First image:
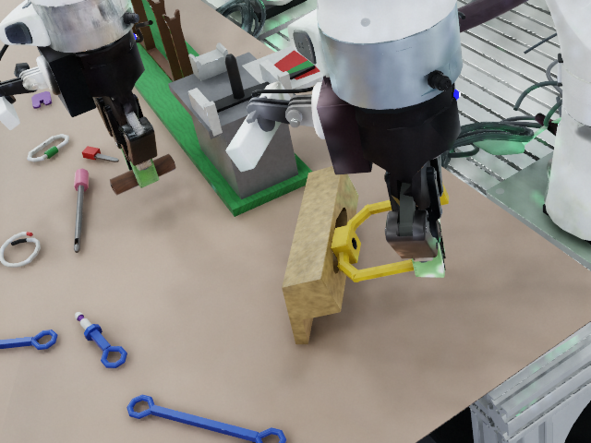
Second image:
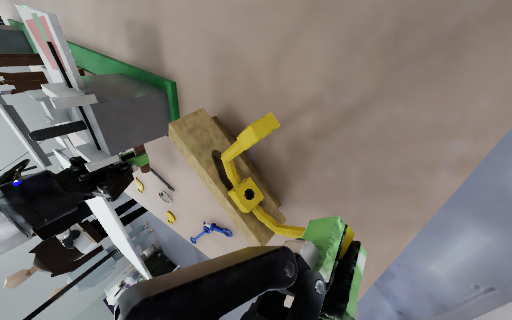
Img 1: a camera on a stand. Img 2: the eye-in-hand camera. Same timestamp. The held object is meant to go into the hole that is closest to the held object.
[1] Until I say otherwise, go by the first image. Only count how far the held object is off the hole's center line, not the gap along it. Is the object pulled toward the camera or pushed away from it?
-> pulled
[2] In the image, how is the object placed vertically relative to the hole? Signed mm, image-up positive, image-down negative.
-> -6.3 mm
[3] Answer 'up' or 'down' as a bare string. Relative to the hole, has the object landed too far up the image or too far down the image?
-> down
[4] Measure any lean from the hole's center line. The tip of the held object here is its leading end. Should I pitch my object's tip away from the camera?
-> No.
